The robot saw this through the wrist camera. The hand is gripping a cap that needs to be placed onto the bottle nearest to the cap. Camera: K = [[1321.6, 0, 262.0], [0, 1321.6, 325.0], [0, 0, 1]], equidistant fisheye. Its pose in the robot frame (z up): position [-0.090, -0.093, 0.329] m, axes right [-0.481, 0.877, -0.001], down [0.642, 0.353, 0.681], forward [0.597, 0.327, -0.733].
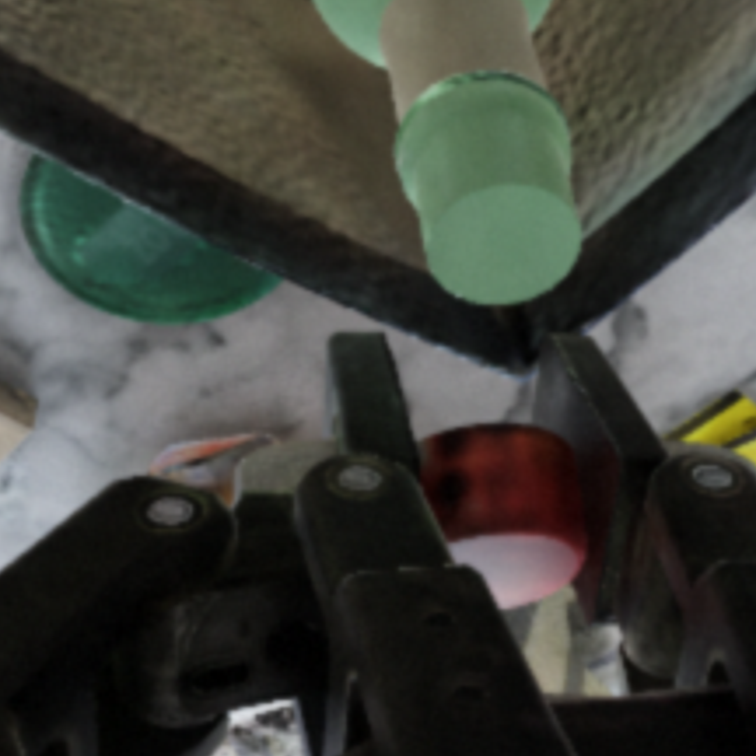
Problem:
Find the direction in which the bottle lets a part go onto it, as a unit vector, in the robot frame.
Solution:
[0.00, 0.00, -1.00]
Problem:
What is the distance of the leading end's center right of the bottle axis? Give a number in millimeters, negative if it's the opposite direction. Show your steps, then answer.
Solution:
Leading end at (476, 474), bottle at (504, 246)
Gap along the axis ≈ 35.6 mm
Pushed straight on, it lands at (447, 278)
Its miss has a component of 62.1 px left
Scale that way ≈ 7.25 px/mm
Offset = 62.1 / 7.25 = 8.6 mm
So: -8.6
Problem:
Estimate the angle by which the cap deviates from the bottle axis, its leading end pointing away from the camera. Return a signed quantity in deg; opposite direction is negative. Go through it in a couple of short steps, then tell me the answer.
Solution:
If it were straight, the cap would be seen about 50° from end-on
It's seen about 61° from end-on
Its back end leans 61 - 50 = 11° away from the camera, so its leading end points toward the camera
So: -11
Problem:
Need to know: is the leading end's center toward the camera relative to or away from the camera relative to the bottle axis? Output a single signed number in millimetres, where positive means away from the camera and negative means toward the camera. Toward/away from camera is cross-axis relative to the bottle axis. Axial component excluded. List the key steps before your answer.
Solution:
Leading end at (476, 474), bottle at (504, 246)
Gap along the axis ≈ 35.6 mm
Pushed straight on, it lands at (447, 278)
Its miss has a component of 20.7 px away from the camera
Scale that way ≈ 5.5 px/mm
Offset = 20.7 / 5.5 = 3.8 mm
So: 3.8
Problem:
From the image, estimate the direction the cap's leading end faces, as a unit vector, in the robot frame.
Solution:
[-0.14, -0.12, -0.98]
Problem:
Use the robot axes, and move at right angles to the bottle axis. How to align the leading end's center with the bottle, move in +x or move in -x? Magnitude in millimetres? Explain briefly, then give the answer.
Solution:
Move right ≈ 8.6 mm, along [-0.68, 0.73, 0.00]
Move away from the camera ≈ -3.8 mm, along [0.73, 0.68, 0.00]
x: 8.6 × -0.68 + -3.8 × 0.73 = -8.6 mm
So: -x, 8.6 mm
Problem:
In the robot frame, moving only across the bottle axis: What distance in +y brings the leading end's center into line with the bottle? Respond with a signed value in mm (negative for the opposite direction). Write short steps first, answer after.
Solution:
Move right ≈ 8.6 mm, along [-0.68, 0.73, 0.00]
Move away from the camera ≈ -3.8 mm, along [0.73, 0.68, 0.00]
y: 8.6 × 0.73 + -3.8 × 0.68 = 3.7 mm
So: 3.7
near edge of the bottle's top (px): (493, 184)
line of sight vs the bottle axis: 41°
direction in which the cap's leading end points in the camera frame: [-0.03, -0.80, 0.60]
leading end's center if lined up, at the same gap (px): (544, 441)
